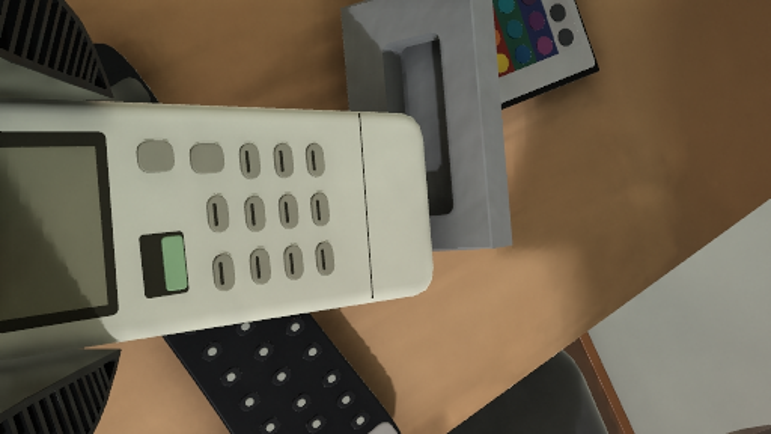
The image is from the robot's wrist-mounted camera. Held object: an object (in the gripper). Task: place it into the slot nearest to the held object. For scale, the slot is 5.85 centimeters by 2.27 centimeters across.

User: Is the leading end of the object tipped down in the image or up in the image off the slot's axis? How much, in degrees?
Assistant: 1° up

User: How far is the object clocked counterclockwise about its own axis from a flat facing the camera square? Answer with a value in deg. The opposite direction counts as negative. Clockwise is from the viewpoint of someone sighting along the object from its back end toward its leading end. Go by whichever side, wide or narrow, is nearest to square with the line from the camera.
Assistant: +2

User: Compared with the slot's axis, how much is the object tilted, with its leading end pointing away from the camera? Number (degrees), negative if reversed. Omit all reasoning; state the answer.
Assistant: -13

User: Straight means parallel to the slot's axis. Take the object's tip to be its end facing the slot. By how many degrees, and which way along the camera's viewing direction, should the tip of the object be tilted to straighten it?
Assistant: 13° away from the camera

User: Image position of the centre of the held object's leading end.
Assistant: (410, 204)

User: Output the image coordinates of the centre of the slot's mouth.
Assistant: (417, 127)

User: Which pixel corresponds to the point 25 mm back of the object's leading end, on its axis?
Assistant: (349, 208)

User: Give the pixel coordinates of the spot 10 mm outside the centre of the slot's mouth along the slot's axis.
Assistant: (399, 125)

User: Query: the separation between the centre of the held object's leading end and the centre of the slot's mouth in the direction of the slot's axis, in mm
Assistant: 4.3

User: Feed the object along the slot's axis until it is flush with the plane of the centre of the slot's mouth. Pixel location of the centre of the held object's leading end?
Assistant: (417, 203)

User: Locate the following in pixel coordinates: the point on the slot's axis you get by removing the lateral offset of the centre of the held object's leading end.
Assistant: (409, 126)

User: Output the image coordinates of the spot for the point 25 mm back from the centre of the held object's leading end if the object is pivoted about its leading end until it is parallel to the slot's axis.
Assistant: (363, 207)

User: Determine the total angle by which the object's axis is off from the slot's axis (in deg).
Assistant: 14
